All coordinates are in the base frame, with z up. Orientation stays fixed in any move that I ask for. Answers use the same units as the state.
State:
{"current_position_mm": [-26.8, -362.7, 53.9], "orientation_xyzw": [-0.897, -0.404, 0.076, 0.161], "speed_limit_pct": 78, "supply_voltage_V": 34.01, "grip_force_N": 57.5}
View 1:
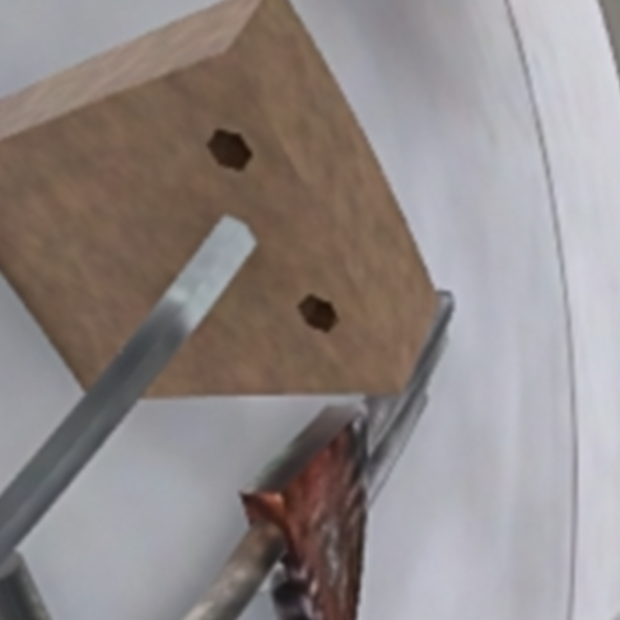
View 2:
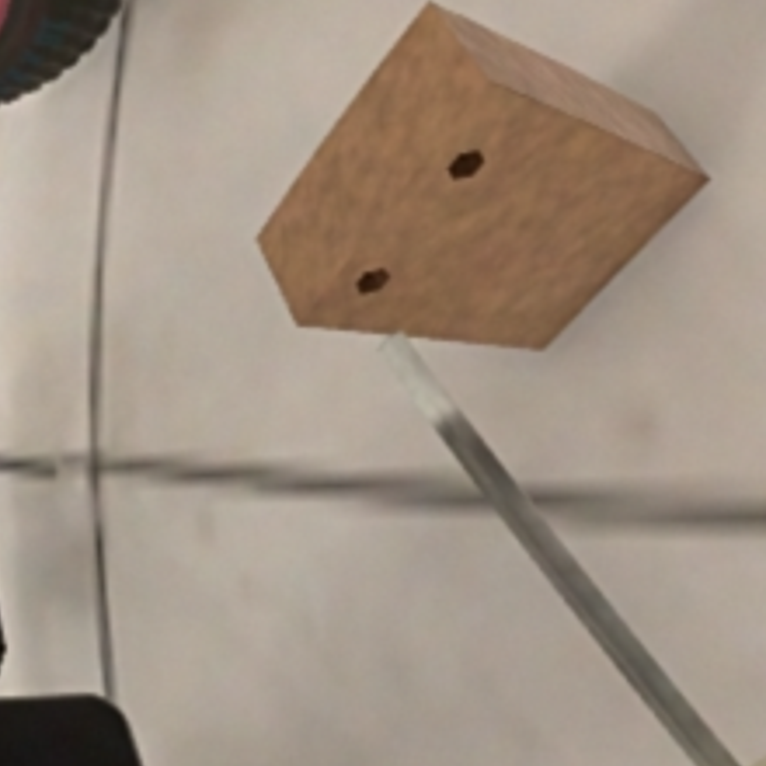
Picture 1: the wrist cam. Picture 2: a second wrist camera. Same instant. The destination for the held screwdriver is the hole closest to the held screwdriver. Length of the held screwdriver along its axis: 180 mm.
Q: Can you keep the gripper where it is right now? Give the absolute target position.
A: [-26.8, -362.7, 53.9]
